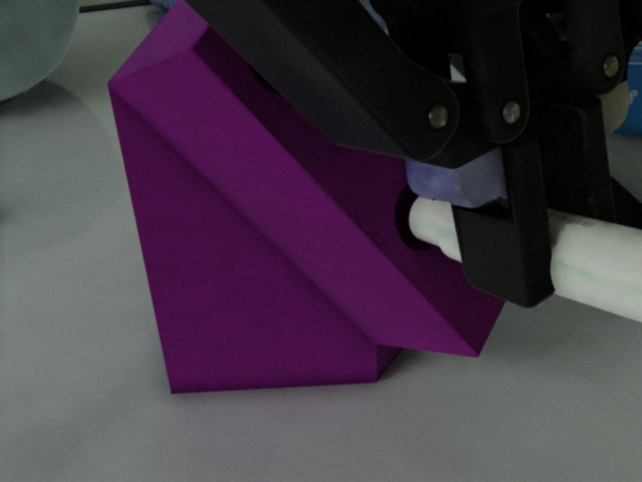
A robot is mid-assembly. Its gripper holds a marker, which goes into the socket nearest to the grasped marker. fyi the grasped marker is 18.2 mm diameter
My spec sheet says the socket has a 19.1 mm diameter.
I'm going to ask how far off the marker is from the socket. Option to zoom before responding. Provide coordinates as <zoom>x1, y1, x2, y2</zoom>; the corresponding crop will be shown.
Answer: <zoom>350, 30, 640, 320</zoom>
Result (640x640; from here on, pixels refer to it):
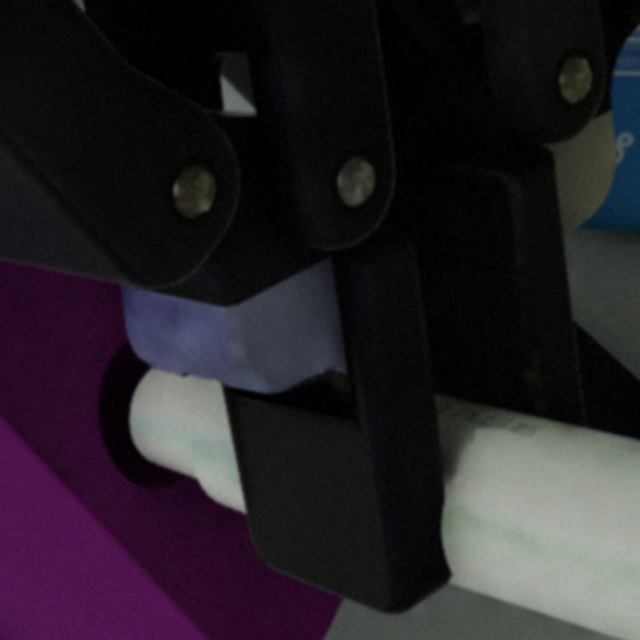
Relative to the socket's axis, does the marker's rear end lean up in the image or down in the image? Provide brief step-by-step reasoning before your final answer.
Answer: Leading end at (167, 410)
50 mm back along its center line: (502, 503)
If it were straight, that would be at (531, 391)
The difference has a component of 110.3 px down in the image
At about 10.16 px/mm, that's 110.3 / 10.16 = 10.9 mm
Its rear end leans asin(10.9 / 50) = 13° that way, so its leading end points up in the image
Final answer: Down
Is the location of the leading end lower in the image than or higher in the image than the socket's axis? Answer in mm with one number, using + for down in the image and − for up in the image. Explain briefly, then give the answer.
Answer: Leading end at (167, 410), socket at (155, 411)
Gap along the axis ≈ 2.3 mm
Pushed straight in, it lands at (153, 410)
Its miss has a component of 0.4 px up in the image
Scale that way ≈ 8.2 px/mm
Offset = 0.4 / 8.2 = 0.0 mm
Final answer: 0.0
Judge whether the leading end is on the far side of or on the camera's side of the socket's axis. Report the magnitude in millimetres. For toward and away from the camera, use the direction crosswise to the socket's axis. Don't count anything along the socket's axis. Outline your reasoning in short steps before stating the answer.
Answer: Leading end at (167, 410), socket at (155, 411)
Gap along the axis ≈ 2.3 mm
Pushed straight in, it lands at (153, 410)
Its miss has a component of 1.9 px towards the camera
Scale that way ≈ 5.81 px/mm
Offset = 1.9 / 5.81 = 0.3 mm
Final answer: Camera's side, 0.3 mm
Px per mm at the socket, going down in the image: 8.2
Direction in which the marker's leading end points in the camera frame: [-0.55, -0.21, 0.81]
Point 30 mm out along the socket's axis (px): (352, 401)
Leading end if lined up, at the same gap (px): (169, 410)
